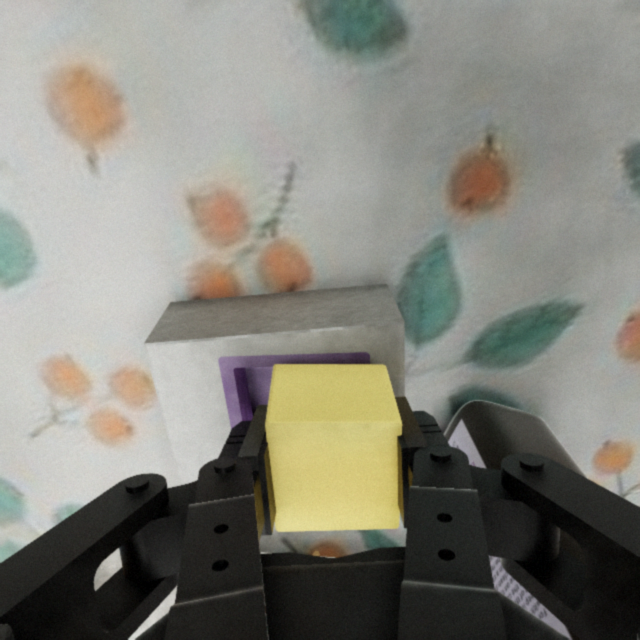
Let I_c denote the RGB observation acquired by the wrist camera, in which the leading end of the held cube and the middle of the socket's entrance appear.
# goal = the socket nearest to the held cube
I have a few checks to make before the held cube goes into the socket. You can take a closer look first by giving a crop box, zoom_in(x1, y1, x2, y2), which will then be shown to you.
zoom_in(140, 270, 500, 630)
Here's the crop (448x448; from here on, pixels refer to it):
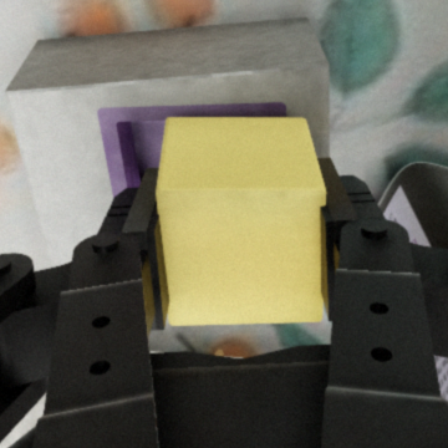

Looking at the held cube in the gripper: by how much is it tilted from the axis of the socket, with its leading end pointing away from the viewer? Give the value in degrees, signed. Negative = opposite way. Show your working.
If it were straight, the held cube would be seen about 36° from end-on
It's seen about 31° from end-on
Its back end leans 36 - 31 = 5° toward the viewer, so its leading end points away from the viewer
Final answer: 5

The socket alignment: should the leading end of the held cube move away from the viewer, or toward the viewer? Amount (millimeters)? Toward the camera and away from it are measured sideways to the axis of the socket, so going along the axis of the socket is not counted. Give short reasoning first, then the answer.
Leading end at (239, 177), socket at (200, 182)
Gap along the axis ≈ 3.3 mm
Pushed straight in, it lands at (238, 170)
Its miss has a component of 10.4 px toward the viewer
Scale that way ≈ 3.03 px/mm
Offset = 10.4 / 3.03 = 3.4 mm
Final answer: Away, 3.4 mm

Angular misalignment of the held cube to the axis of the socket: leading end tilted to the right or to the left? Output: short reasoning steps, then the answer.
Leading end at (239, 177)
30 mm back along its center line: (242, 249)
If it were straight, that would be at (247, 257)
The difference has a component of 4.8 px to the left
At about 4.51 px/mm, that's 4.8 / 4.51 = 1.1 mm
Its back end leans asin(1.1 / 30) = 2° that way, so its leading end points to the right
Final answer: Right

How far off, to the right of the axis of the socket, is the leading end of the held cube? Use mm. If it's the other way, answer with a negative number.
10.6

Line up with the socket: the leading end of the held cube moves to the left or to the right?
Left

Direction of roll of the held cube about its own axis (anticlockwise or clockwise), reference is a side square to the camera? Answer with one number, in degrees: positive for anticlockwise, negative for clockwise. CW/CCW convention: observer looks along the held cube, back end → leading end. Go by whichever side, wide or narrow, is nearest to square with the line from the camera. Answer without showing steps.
1
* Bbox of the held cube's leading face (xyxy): [165, 108, 308, 240]
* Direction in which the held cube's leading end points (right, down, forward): [0.00, -0.35, 0.94]
